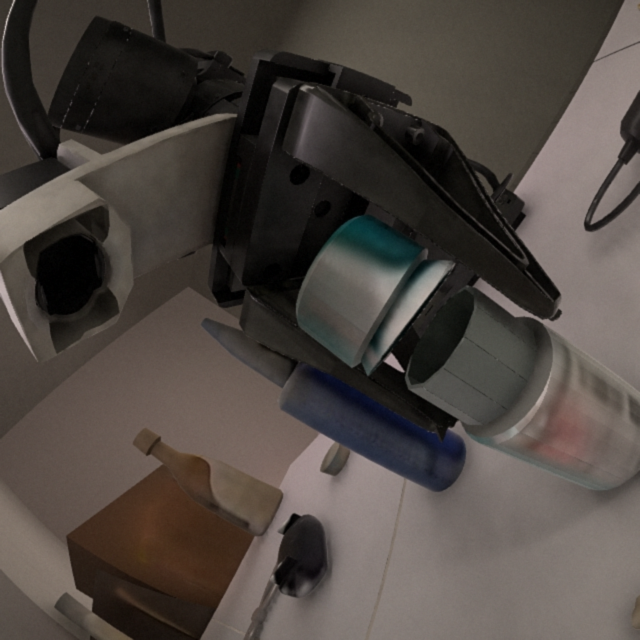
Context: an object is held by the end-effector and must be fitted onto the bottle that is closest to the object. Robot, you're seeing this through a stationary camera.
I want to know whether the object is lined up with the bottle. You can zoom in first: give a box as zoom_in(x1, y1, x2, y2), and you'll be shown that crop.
zoom_in(260, 210, 490, 440)
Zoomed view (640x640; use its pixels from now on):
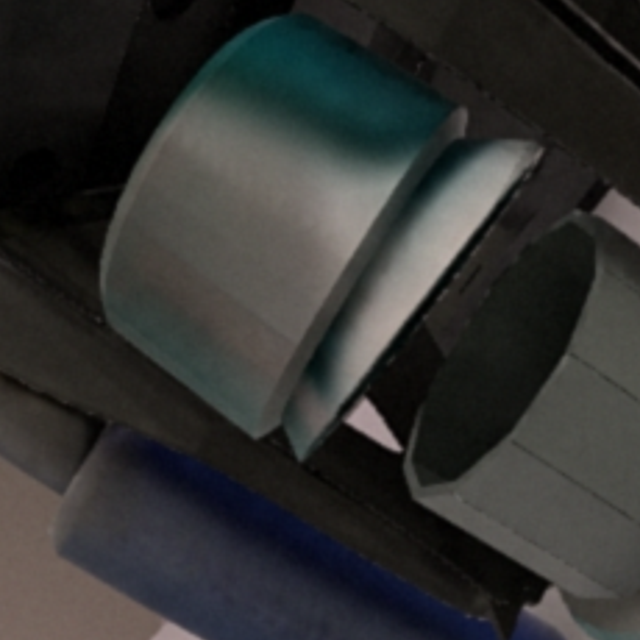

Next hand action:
Tilt the object's tail end 5° down in the image and 15° toward the camera, pivoting on its leading end. Shift the object 0.7 mm toward the camera. Then push it straight on.
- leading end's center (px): (431, 301)
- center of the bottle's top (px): (499, 351)
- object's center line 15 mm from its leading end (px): (303, 202)
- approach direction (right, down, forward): [0.85, 0.52, -0.01]
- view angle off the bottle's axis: 71°
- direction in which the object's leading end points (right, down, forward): [0.75, 0.62, -0.25]
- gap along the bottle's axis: 7.9 mm
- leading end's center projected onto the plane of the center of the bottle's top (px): (500, 346)
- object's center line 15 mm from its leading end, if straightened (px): (292, 212)
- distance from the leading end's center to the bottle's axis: 0.8 mm
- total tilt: 16°
